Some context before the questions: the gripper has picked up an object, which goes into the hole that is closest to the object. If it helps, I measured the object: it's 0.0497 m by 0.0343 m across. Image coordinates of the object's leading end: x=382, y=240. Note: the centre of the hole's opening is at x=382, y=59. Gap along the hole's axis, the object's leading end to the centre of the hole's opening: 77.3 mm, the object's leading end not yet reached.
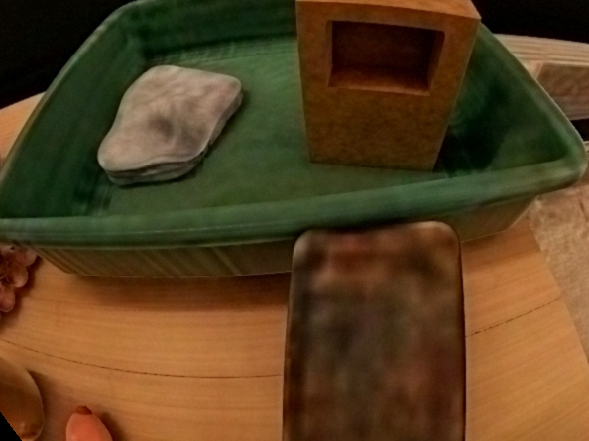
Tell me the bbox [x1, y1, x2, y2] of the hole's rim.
[325, 19, 446, 96]

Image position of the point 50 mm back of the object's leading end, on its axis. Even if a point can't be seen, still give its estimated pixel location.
x=380, y=389

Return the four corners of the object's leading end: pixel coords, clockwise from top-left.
x=303, y=225, x=447, y=216, x=446, y=249, x=336, y=255

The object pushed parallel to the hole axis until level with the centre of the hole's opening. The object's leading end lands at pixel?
x=386, y=96

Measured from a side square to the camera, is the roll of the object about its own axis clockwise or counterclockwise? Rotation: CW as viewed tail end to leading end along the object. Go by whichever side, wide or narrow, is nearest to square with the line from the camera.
Counterclockwise

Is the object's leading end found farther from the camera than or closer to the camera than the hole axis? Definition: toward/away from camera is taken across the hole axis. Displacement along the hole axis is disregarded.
Farther

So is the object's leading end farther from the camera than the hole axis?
Yes

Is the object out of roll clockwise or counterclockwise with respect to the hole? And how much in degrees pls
Counterclockwise, 16.2°

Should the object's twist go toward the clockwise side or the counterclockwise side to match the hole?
clockwise

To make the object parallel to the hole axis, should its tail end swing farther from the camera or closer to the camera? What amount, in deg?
Closer, 7.0°

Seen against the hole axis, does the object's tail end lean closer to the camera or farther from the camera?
Farther

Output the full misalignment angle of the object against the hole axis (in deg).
7.1°
